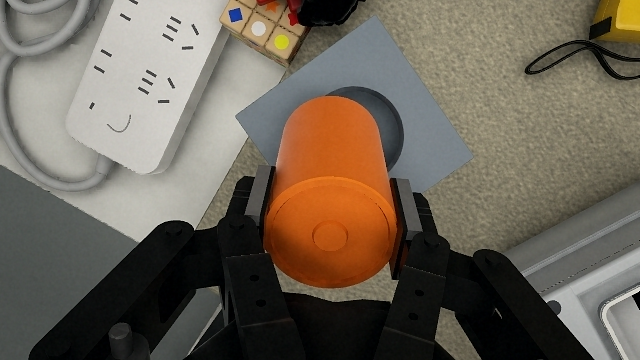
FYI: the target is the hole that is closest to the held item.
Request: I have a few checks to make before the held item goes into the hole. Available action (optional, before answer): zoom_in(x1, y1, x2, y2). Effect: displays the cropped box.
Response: zoom_in(200, 0, 470, 270)
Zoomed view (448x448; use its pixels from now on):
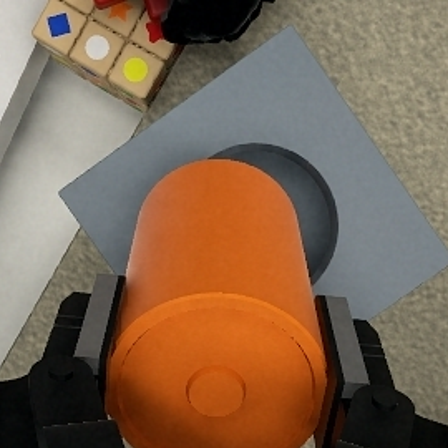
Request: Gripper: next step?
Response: Tilt the held item's tail end 25 deg toward the top of the picture, pivoting on its leading end. Move the held item 12 mm to the right and 3 mm toward the top of the picture. Then push it straight in.
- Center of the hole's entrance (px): (255,226)
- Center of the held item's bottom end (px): (217,235)
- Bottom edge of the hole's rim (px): (255,308)
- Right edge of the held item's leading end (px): (298,235)
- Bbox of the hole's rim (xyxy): [173, 144, 337, 307]
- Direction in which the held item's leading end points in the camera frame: [0.02, -0.49, 0.87]
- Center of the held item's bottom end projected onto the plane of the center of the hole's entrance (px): (217,236)
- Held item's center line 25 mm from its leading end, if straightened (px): (216,234)
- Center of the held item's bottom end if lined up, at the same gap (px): (257,225)
